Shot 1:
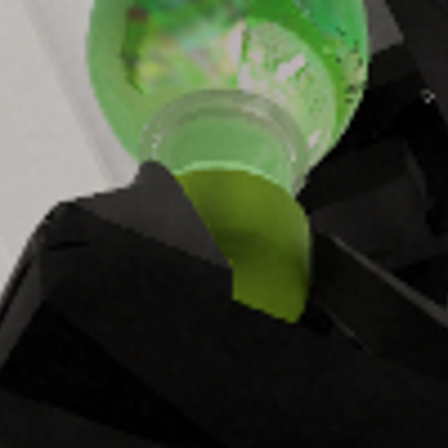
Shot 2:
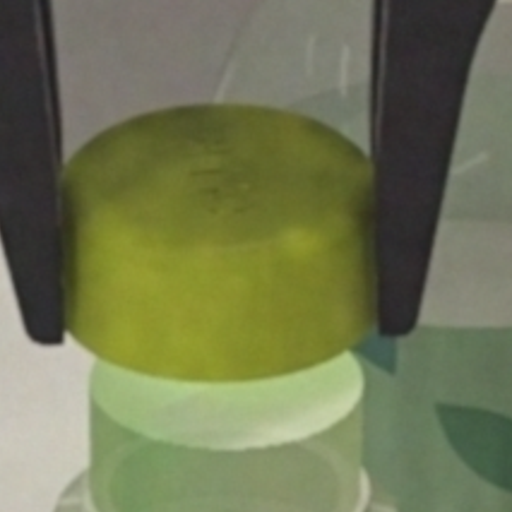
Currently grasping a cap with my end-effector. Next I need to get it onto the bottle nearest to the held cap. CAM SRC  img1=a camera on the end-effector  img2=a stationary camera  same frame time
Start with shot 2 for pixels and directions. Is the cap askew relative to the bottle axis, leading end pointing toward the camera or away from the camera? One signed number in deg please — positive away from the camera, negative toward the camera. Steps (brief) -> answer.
If it were straight, the cap would be seen about 61° from end-on
It's seen about 61° from end-on
Its back end leans 61 - 61 = 0°
So: 0
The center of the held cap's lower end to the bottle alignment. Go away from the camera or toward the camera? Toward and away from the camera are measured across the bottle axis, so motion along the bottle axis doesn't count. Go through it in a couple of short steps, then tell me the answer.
Shot 2: leading end at (219, 301), bottle at (225, 379)
Shot 1: leading end at (221, 235), bottle at (220, 216)
Let g be the gap along the axis, d the offset away from shot 2's camera, and s the offset to the right in shot 2
s ≈ -0.5 mm
In shot 2 it looks 7.2 mm out along the axis: 0.87 g + 0.5 d = 7.2
In shot 1 it looks 3.3 mm out along the axis: 0.67 g - 0.68 d + 0.31 s = 3.3
Solving: g = 7.1 mm, d = 2.0 mm
So: toward
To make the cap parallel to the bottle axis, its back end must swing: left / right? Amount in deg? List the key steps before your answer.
Leading end at (219, 301)
10 mm back along its center line: (218, 207)
If it were straight, that would be at (219, 207)
The difference has a component of 1.3 px left
At about 10.82 px/mm, that's 1.3 / 10.82 = 0.1 mm
Its back end leans asin(0.1 / 10) = 1° that way, so its leading end points right
So: right, 1°
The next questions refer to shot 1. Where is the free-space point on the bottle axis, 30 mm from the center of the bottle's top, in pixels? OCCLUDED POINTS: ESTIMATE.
(213, 345)
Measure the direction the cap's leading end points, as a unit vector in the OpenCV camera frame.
[0.03, -0.59, 0.81]
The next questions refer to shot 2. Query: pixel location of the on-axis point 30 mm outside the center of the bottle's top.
(225, 94)
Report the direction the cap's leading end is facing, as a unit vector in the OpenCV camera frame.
[0.03, 0.87, 0.49]
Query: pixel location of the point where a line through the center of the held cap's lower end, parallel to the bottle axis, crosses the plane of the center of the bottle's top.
(219, 368)
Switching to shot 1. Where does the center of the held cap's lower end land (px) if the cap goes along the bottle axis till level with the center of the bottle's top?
(222, 208)
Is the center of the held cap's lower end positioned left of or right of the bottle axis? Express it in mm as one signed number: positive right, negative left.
+0.4
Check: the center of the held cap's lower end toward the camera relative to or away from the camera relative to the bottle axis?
toward
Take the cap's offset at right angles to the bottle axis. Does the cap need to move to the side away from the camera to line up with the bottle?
Yes
